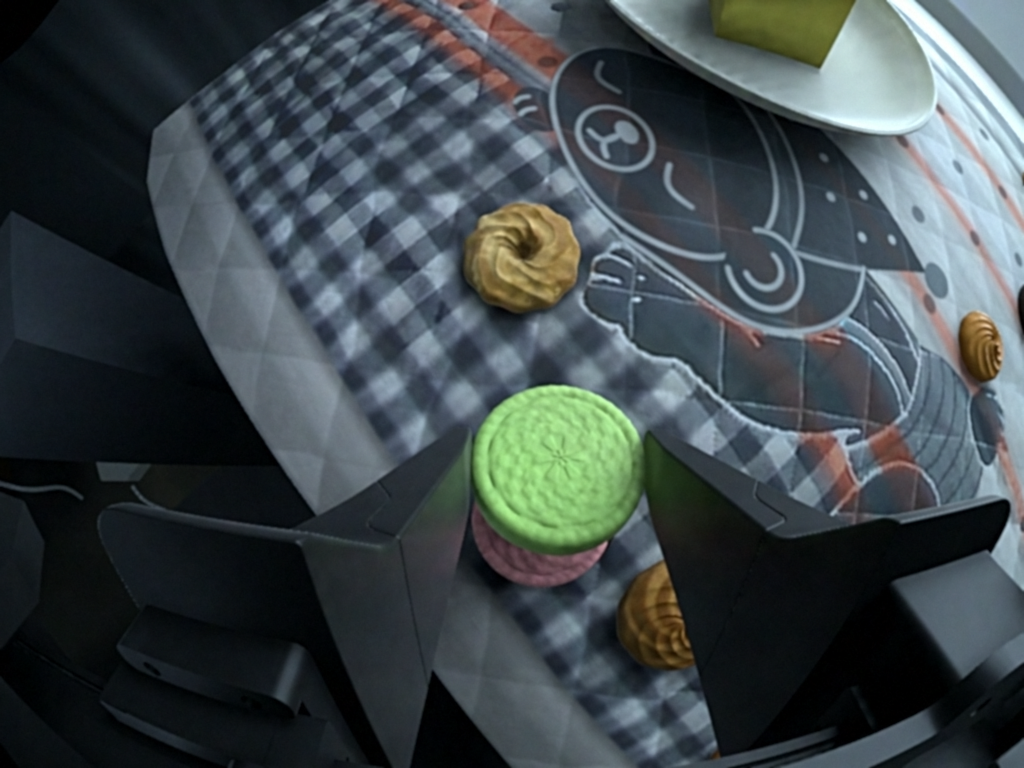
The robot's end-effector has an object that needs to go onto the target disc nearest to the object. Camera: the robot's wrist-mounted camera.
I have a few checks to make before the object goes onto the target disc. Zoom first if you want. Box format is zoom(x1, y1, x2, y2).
zoom(330, 290, 690, 650)
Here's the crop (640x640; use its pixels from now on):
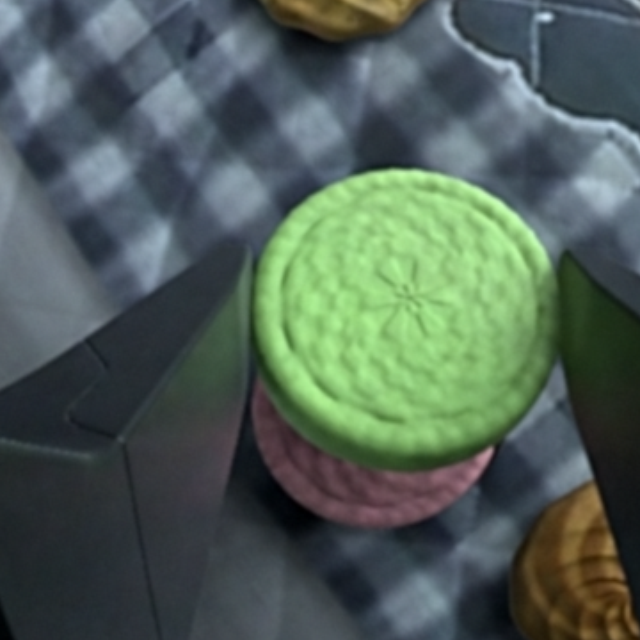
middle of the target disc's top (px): (376, 411)
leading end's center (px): (402, 328)
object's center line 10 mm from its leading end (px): (409, 298)
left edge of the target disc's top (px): (252, 409)
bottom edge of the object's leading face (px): (409, 474)
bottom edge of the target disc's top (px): (376, 530)
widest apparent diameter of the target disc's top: 246 px
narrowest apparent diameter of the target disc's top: 239 px
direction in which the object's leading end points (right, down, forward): [-0.01, 0.56, 0.83]
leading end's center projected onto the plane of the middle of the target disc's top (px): (399, 325)

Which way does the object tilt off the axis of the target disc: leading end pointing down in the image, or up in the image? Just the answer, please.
down

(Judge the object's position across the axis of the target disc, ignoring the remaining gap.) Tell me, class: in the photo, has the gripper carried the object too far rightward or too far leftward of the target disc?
It has carried it too far rightward.

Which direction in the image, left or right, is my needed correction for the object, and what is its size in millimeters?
Left, 4 mm

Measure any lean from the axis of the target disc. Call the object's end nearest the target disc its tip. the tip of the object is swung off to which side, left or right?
left

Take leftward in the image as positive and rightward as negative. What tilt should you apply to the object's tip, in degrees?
-4°

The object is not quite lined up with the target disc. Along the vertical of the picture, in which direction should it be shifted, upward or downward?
Downward
